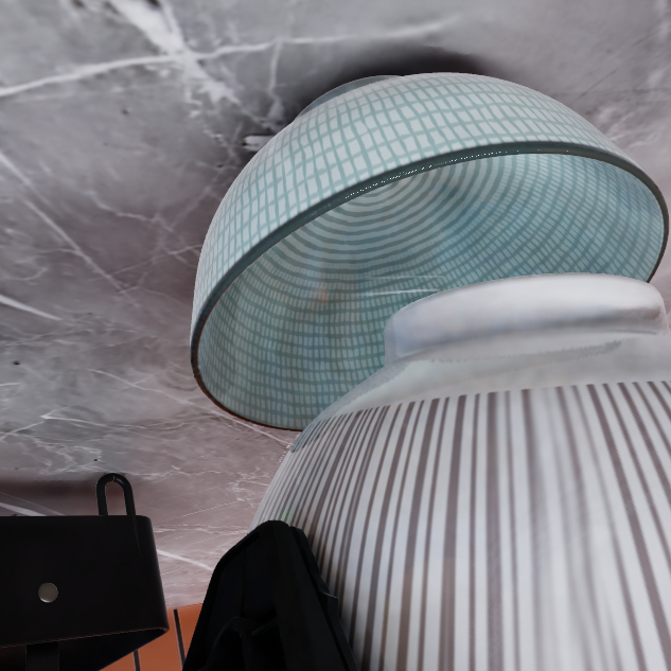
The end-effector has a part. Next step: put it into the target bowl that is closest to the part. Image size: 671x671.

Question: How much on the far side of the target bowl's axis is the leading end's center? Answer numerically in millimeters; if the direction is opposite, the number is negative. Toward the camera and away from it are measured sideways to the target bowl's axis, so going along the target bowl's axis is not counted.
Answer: -28.5
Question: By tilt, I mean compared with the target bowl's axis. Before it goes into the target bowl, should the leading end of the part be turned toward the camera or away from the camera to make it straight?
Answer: away
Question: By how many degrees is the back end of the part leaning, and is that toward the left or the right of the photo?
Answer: 16°, toward the left.
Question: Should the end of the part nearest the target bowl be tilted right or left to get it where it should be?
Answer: left
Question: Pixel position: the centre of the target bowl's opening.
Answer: [430, 323]
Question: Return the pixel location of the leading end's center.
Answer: [517, 312]
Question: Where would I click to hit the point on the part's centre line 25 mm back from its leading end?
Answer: [532, 446]
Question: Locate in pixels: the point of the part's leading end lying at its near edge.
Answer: [502, 276]
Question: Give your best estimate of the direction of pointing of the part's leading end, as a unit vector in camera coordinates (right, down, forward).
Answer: [-0.06, -0.97, 0.22]
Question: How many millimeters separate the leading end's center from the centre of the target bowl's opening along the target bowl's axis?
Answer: 19.3 mm
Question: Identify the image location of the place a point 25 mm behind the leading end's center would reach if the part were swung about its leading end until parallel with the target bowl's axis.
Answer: [570, 432]
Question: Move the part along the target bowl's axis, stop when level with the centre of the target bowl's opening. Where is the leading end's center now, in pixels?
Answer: [481, 232]
